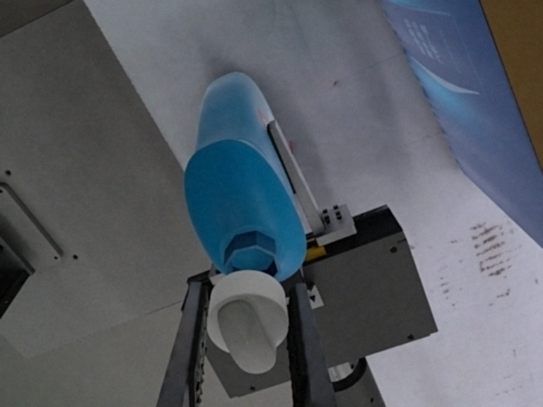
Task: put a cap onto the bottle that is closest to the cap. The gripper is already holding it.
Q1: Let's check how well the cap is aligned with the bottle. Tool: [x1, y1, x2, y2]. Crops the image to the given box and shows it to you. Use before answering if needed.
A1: [140, 180, 300, 340]
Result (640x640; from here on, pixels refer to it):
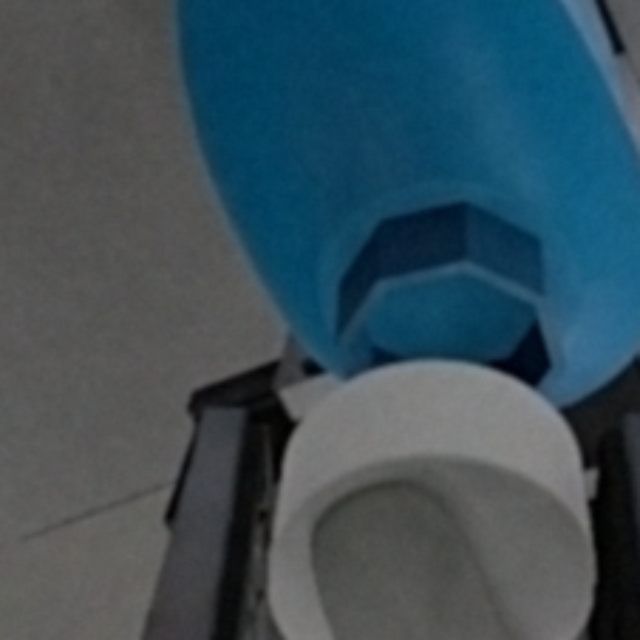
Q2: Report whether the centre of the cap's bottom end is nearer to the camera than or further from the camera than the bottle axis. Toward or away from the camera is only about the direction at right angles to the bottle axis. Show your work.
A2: Leading end at (432,481), bottle at (450,356)
Gap along the axis ≈ 19.3 mm
Pushed straight on, it lands at (432,368)
Its miss has a component of 11.7 px further from the camera
Scale that way ≈ 7.0 px/mm
Offset = 11.7 / 7.0 = 1.7 mm
=> further
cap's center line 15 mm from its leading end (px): (432,582)
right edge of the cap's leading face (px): (581,478)
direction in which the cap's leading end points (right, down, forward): [-0.04, -0.48, 0.88]
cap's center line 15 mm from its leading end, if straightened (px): (433,583)
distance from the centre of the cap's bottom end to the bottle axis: 2.7 mm
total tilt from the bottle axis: 0 deg
